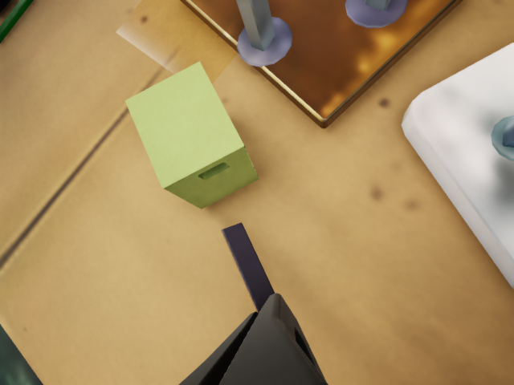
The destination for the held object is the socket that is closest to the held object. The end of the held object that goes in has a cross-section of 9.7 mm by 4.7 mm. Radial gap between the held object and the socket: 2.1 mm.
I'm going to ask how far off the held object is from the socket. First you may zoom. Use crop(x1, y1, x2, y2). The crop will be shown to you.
crop(110, 110, 300, 300)
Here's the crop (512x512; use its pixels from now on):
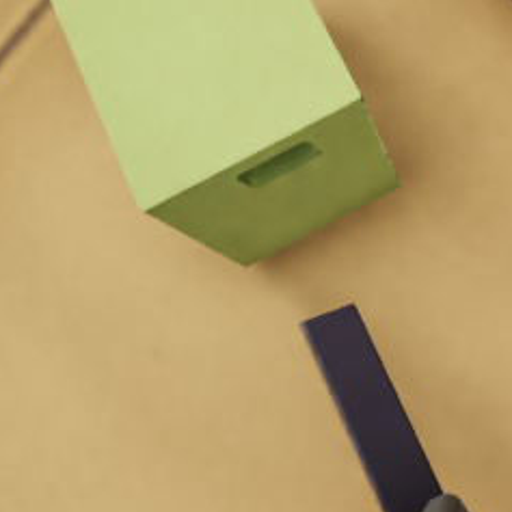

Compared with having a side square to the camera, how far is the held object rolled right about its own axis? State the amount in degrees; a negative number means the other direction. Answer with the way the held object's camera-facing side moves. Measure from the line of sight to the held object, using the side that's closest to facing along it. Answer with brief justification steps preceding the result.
Across its leading end, its midline runs from [297, 323] to [353, 302]
Square to the camera, that would run from [297, 325] to [353, 299]
So it's rolled about 18° right
Answer: 18

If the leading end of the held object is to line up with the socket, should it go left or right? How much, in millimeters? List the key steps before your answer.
Leading end at [325, 312], socket at [279, 165]
Gap along the axis ≈ 26.2 mm
Pushed straight in, it lands at [257, 168]
Its miss has a component of 21.5 px left
Scale that way ≈ 6.15 px/mm
Offset = 21.5 / 6.15 = 3.5 mm
Answer: 3.5 mm right

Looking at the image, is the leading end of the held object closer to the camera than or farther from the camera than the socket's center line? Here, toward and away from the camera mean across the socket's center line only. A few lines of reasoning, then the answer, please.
Leading end at [325, 312], socket at [279, 165]
Gap along the axis ≈ 26.2 mm
Pushed straight in, it lands at [257, 168]
Its miss has a component of 6.6 px closer to the camera
Scale that way ≈ 2.37 px/mm
Offset = 6.6 / 2.37 = 2.8 mm
Answer: closer

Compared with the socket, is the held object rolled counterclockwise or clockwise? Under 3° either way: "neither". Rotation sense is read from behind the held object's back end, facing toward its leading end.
clockwise

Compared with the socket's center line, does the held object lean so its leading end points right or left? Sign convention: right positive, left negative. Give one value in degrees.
1

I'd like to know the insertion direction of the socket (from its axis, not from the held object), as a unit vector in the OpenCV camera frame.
[-0.44, -0.86, 0.26]

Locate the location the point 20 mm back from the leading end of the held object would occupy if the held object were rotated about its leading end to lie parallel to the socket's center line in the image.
[383, 433]

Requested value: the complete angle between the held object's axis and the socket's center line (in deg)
1
